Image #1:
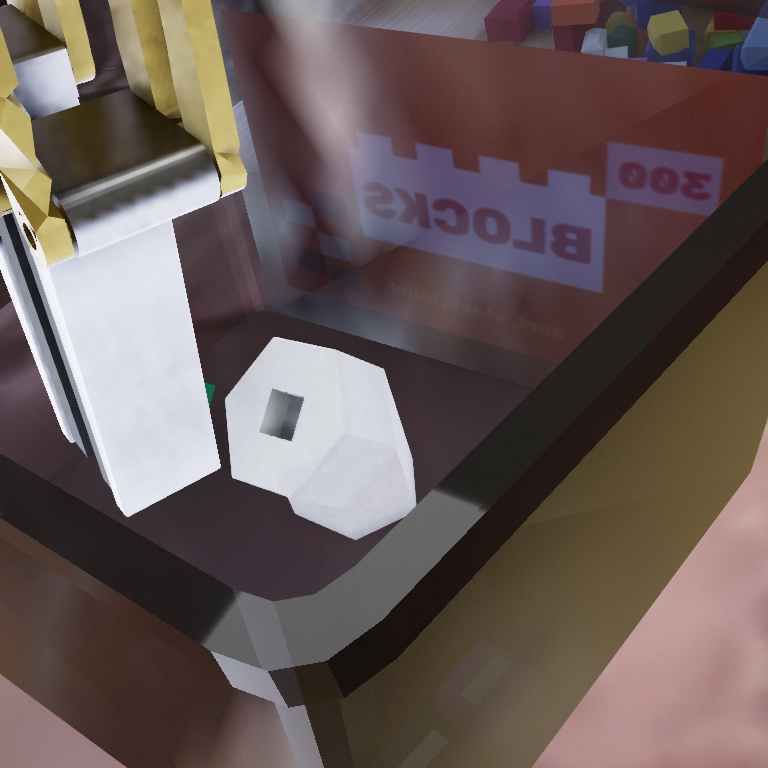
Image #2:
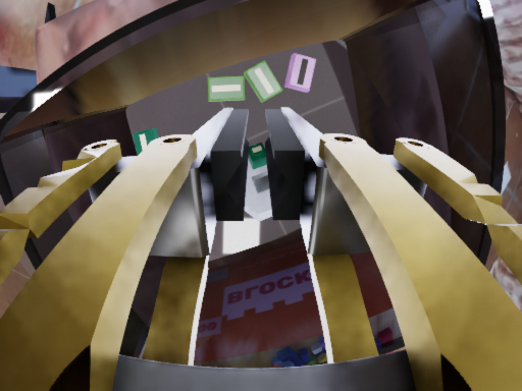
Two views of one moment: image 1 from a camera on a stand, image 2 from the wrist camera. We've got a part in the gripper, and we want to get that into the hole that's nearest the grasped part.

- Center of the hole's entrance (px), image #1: (281, 414)
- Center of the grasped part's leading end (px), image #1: (198, 400)
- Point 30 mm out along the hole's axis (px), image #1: (188, 386)
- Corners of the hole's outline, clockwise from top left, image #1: (272, 388), (304, 396), (291, 441), (259, 432)
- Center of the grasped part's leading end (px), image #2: (257, 160)
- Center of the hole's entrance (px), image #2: (262, 181)
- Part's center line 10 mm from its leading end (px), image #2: (257, 151)
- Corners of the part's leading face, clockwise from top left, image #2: (247, 156), (261, 151), (267, 164), (252, 169)
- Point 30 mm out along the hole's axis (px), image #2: (262, 161)
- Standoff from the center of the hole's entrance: 27.7 mm
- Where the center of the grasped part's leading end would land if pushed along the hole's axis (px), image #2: (258, 179)
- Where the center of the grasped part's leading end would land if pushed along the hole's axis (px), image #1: (284, 425)

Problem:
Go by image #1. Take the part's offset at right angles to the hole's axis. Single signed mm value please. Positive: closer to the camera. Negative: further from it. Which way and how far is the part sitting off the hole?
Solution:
1.8

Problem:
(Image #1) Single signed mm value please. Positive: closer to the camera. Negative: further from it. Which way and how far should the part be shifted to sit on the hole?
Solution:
-1.8

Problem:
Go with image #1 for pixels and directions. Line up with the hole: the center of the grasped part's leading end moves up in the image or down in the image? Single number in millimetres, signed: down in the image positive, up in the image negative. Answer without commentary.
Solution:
-2.2

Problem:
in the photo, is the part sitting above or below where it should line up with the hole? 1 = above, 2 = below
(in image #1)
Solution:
2
